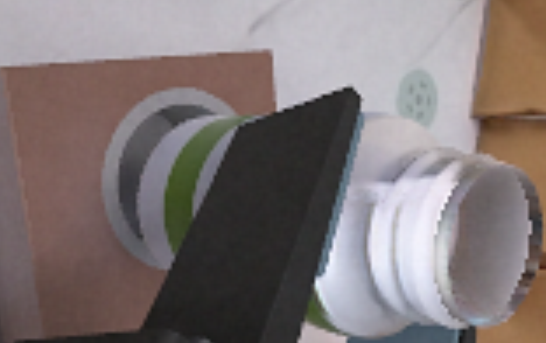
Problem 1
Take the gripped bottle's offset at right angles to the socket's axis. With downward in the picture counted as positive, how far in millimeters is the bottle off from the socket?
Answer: +4.8 mm
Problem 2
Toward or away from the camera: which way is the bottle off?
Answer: Toward the camera
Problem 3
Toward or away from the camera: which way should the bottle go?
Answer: Away from the camera
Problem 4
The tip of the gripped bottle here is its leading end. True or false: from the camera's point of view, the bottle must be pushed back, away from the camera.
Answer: True
